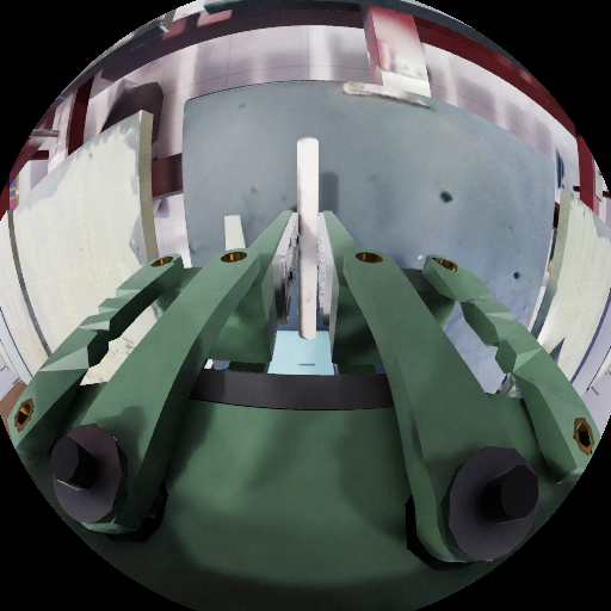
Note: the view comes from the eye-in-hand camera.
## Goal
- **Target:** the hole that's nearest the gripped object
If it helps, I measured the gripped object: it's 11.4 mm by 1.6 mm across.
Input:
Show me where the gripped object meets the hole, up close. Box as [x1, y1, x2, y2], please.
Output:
[240, 270, 360, 390]
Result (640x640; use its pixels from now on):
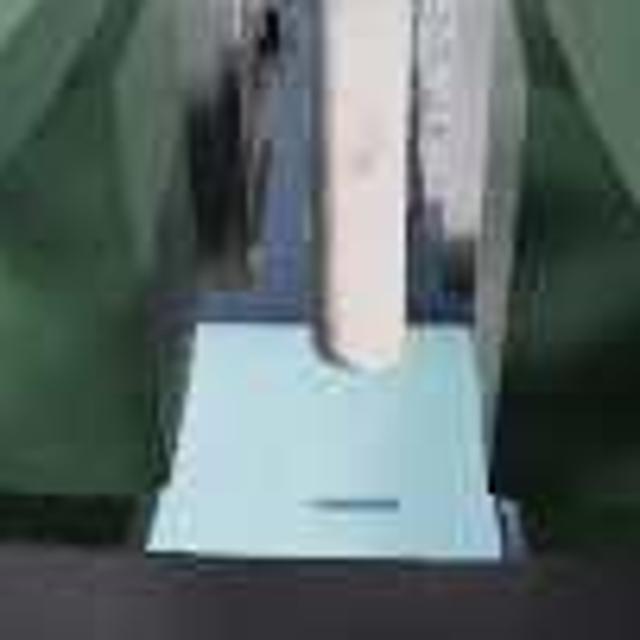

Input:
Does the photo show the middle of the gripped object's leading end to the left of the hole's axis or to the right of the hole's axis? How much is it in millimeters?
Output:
Right, 1 mm

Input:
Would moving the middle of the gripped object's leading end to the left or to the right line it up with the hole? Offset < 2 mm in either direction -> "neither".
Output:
neither

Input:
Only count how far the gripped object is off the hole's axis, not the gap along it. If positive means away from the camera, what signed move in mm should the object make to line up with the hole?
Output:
+3 mm

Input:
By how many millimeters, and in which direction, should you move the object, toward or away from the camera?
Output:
3 mm away from the camera

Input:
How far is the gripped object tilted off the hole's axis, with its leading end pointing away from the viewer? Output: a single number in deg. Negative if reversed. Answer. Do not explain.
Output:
0

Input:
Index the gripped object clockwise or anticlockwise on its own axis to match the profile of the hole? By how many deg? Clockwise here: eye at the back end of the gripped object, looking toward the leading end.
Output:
Unclear from this view: somewhere between 7° clockwise and 22° anticlockwise. I'd look again from closer, or from another side.
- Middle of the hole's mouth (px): (352, 504)
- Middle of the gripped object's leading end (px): (356, 369)
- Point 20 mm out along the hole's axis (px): (351, 388)
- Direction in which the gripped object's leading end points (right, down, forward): [0.00, 0.90, 0.43]
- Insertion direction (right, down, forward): [0.01, 0.90, 0.43]
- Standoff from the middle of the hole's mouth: 25 mm
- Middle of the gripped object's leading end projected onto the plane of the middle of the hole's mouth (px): (357, 519)
